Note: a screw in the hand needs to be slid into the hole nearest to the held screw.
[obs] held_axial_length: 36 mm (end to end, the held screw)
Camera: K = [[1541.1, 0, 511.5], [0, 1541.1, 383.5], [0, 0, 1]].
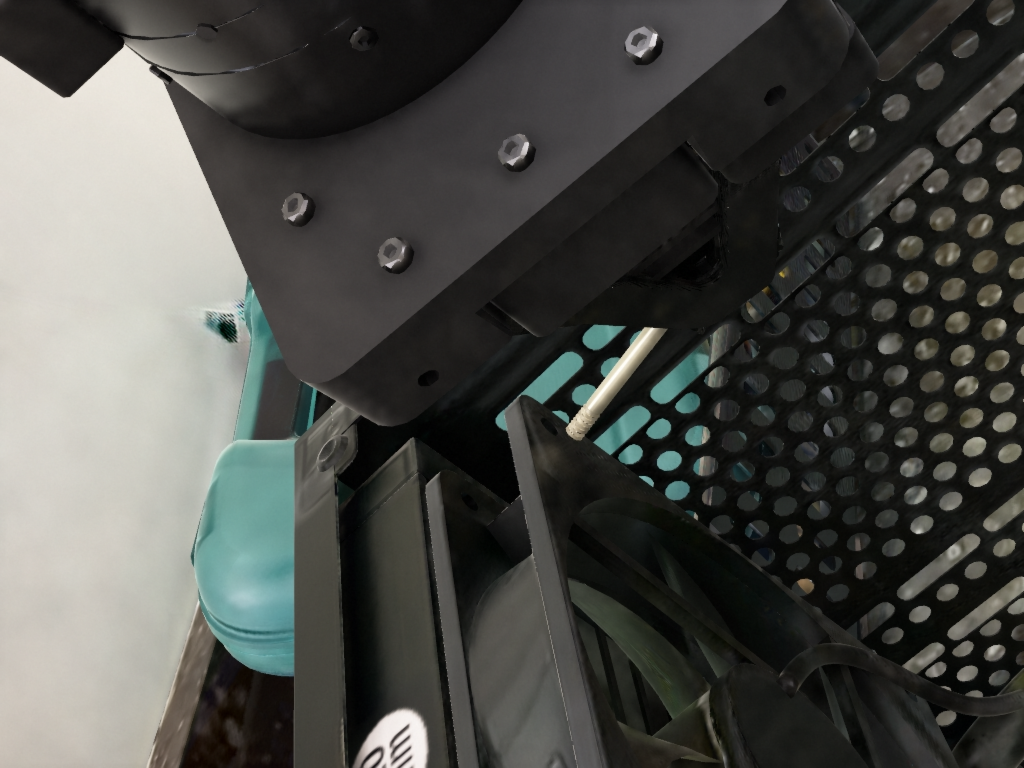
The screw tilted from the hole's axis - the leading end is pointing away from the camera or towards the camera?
Away
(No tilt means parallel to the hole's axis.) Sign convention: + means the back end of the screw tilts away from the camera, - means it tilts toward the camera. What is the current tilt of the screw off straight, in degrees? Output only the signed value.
-12
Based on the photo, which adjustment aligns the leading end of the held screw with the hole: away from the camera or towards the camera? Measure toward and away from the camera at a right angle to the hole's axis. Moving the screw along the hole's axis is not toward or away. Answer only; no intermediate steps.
Away
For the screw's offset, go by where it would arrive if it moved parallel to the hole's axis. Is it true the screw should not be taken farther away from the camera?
No
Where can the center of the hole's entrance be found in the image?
(549, 426)
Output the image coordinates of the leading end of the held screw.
(572, 435)
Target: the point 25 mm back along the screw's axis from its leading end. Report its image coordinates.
(653, 331)
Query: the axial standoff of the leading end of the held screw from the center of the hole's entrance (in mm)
2.8 mm
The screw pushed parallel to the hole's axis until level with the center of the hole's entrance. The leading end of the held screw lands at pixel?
(561, 445)
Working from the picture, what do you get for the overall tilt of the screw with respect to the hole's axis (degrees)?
15°
